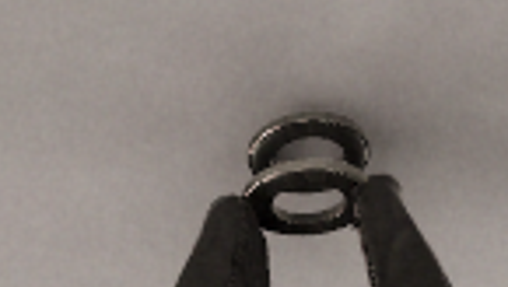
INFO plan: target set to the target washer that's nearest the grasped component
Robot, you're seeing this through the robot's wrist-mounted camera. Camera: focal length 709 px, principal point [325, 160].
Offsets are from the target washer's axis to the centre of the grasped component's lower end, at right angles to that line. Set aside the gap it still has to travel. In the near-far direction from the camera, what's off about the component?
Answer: It's too near the camera.
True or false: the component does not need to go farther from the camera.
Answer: False
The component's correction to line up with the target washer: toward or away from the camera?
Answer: Away
